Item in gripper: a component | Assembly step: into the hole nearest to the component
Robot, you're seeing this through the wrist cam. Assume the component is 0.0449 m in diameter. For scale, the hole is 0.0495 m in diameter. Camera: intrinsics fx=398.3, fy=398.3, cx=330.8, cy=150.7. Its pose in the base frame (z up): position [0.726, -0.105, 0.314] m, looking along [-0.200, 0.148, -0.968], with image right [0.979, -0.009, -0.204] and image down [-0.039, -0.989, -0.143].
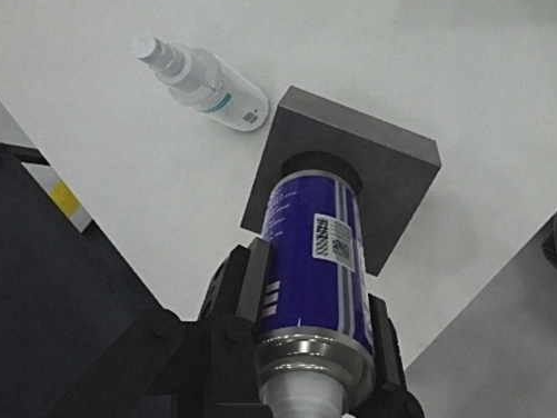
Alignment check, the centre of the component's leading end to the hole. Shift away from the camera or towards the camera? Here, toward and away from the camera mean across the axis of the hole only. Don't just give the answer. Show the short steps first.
Leading end at (313, 206), hole at (318, 190)
Gap along the axis ≈ 17.9 mm
Pushed straight in, it lands at (318, 187)
Its miss has a component of 3.4 px towards the camera
Scale that way ≈ 1.53 px/mm
Offset = 3.4 / 1.53 = 2.2 mm
Answer: away
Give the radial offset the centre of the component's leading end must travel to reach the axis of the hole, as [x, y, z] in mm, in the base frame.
[-0.6, -1.7, -1.2]
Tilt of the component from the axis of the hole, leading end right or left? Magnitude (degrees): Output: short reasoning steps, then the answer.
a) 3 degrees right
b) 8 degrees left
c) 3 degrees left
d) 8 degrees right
Leading end at (313, 206)
50 mm back along its center line: (309, 282)
If it were straight, that would be at (292, 279)
The difference has a component of 16.6 px right
At about 2.53 px/mm, that's 16.6 / 2.53 = 6.6 mm
Its tail end leans asin(6.6 / 50) = 8° that way, so its leading end points left
Answer: b
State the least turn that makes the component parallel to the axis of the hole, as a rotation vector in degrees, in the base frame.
[-2, -6, -4]
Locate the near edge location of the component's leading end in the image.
(323, 170)
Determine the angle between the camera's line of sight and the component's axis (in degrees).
37
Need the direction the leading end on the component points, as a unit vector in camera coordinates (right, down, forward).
[-0.01, -0.48, 0.88]
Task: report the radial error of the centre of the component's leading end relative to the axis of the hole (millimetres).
2.2
